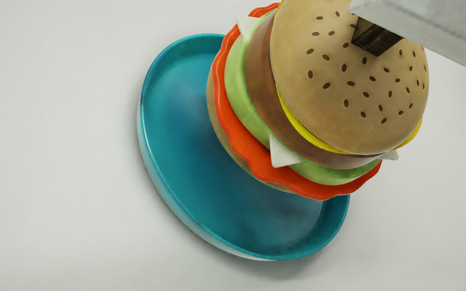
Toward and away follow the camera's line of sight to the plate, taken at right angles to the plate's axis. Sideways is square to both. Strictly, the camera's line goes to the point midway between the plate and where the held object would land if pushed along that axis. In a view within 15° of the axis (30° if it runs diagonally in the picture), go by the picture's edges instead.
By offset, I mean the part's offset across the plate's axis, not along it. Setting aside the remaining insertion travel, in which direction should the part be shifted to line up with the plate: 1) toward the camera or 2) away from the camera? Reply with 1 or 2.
1
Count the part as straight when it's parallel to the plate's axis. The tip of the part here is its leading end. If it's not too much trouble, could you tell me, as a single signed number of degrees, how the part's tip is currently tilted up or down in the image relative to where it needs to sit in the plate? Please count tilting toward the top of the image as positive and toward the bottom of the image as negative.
+3°
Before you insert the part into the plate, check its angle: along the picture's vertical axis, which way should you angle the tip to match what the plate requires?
Down
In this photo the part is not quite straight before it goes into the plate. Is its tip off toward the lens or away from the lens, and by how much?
Away from the lens, 9°
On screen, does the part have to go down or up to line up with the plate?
Down
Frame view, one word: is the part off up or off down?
up
